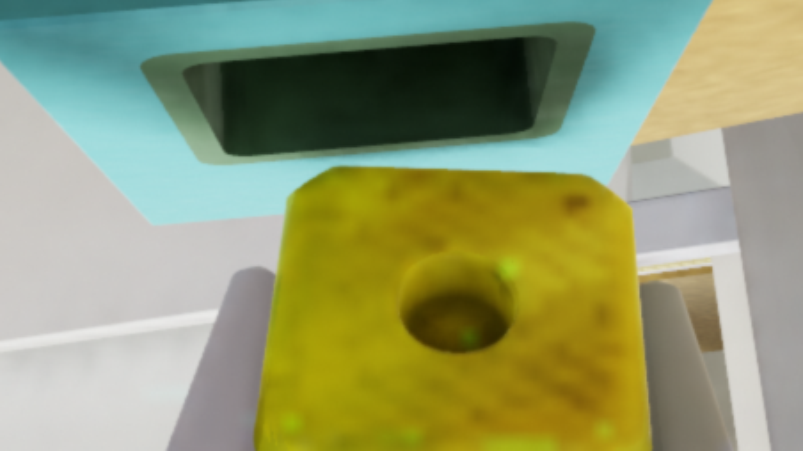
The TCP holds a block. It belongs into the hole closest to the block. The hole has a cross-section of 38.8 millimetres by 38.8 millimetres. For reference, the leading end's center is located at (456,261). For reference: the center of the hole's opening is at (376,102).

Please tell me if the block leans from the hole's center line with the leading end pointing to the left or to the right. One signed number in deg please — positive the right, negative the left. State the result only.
+6
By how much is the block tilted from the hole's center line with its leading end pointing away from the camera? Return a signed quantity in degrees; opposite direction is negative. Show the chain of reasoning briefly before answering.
If it were straight, the block would be seen about 80° from end-on
It's seen about 53° from end-on
Its tail end leans 80 - 53 = 27° nearer to the camera, so its leading end points further from the camera
So: +27
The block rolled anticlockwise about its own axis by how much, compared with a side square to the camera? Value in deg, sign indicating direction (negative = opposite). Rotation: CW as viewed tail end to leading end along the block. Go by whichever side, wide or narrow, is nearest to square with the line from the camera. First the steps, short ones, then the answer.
Across its leading end, its midline runs from (302,256) to (610,266)
Square to the camera, that would run from (302,257) to (611,266)
So it's rolled about 0°
So: 0
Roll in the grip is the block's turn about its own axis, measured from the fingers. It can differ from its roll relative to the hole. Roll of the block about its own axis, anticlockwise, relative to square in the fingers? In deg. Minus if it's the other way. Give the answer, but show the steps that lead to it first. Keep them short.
Across its leading end, its midline runs from (302,256) to (610,266)
Square in the fingers, that would run from (302,255) to (610,268)
So it's rolled about 1° anticlockwise
So: +1
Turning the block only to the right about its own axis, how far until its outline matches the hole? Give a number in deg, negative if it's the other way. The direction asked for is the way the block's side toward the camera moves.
-1
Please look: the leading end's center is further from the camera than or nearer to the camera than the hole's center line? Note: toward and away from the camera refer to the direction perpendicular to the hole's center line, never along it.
Further
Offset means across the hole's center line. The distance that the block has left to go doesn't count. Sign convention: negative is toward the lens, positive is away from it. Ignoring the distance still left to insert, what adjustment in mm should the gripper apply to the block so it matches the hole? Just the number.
-7.6
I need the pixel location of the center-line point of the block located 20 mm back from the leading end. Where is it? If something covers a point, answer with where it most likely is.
(452,413)
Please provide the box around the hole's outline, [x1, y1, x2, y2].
[176, 33, 560, 158]
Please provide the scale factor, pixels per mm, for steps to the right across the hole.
8.8
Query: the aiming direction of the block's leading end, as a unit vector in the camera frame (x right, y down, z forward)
[0.02, -0.71, 0.71]
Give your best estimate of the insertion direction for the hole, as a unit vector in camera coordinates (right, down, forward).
[-0.10, -0.95, 0.30]
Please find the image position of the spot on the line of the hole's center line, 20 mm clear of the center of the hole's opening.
(390,276)
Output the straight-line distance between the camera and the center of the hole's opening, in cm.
16.1 cm
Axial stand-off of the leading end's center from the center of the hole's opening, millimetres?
17.8 mm
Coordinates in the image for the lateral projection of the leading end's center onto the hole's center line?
(388,256)
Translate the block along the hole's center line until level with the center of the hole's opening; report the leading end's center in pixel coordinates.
(442,114)
